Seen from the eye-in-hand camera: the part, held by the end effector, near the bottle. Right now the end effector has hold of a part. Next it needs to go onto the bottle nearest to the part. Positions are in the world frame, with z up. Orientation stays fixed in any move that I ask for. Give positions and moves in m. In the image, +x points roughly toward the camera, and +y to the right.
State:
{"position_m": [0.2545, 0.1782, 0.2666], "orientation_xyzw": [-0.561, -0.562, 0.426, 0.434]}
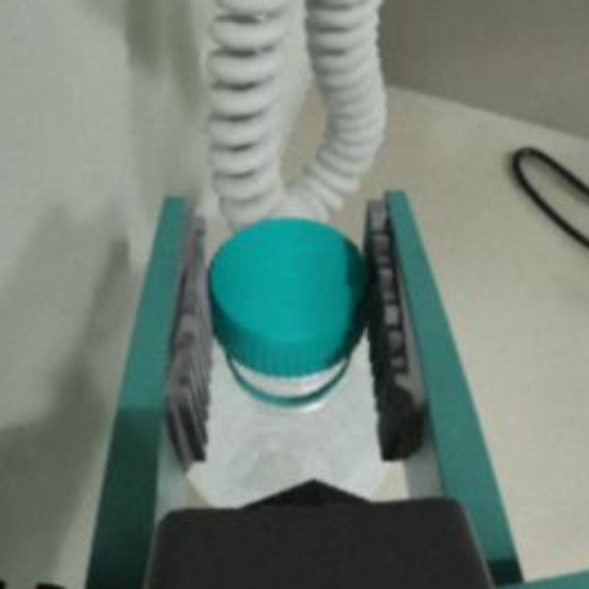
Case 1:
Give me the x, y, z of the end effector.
[0.2545, 0.1782, 0.2666]
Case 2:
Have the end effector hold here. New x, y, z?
[0.2545, 0.1782, 0.2666]
